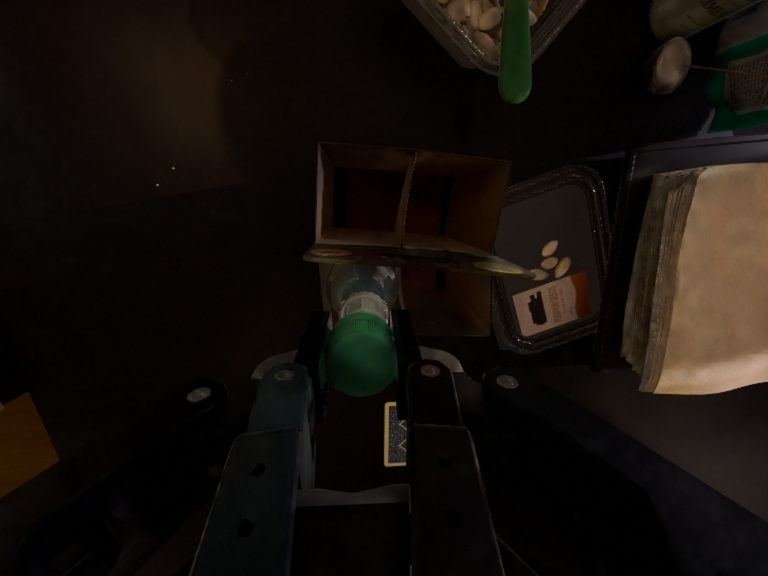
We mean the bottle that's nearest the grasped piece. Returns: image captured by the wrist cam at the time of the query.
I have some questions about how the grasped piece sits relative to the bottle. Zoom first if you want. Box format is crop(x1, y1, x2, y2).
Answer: crop(280, 230, 410, 360)
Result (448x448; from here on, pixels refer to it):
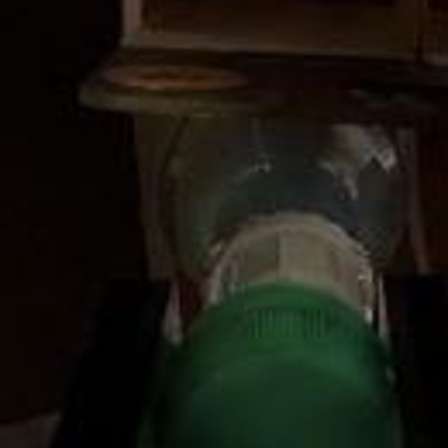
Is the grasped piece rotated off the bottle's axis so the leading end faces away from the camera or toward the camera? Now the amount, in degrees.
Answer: 0 degrees
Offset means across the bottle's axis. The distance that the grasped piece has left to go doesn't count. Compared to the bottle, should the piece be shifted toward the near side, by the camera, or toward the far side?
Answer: Toward the far side, 4.2 mm.
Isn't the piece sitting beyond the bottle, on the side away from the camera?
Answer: No
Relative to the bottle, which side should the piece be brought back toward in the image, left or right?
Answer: Right
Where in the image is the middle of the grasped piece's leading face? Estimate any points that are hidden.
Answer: (281, 383)
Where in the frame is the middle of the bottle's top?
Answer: (292, 338)
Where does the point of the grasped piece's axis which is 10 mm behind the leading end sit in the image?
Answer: (279, 425)
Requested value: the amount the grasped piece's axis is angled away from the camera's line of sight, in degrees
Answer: 26 degrees
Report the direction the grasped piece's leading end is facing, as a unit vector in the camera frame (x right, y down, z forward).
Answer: [-0.06, -0.28, 0.96]
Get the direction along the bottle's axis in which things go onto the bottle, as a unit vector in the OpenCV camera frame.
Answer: [-0.08, -0.27, 0.96]
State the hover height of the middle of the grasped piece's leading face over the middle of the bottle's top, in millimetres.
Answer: 22.5 mm
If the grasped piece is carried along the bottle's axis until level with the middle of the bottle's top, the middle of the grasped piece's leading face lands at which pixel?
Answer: (278, 310)
